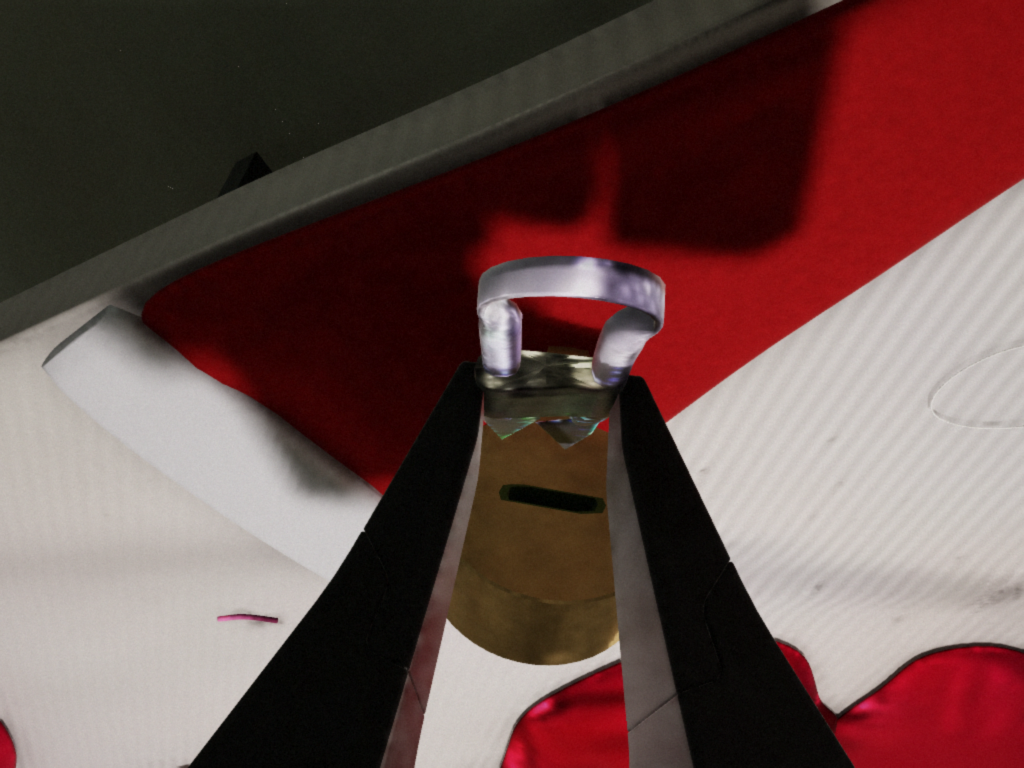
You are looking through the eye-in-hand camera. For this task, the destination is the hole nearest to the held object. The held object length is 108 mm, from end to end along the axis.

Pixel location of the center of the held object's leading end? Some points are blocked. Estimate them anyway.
(533, 444)

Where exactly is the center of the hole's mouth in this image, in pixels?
(552, 499)

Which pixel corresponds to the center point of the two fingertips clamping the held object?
(562, 378)

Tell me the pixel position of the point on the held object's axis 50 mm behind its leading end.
(545, 395)

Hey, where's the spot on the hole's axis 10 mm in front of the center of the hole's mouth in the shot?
(558, 471)

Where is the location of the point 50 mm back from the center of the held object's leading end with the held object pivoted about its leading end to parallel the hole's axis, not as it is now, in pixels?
(570, 259)

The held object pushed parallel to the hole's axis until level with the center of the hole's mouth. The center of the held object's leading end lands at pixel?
(522, 501)

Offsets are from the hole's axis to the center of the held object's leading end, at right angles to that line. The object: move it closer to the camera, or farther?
Farther

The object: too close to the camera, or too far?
Too close

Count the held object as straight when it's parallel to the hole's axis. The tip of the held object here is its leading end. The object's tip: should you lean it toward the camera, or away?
toward

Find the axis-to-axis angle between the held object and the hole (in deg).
34°
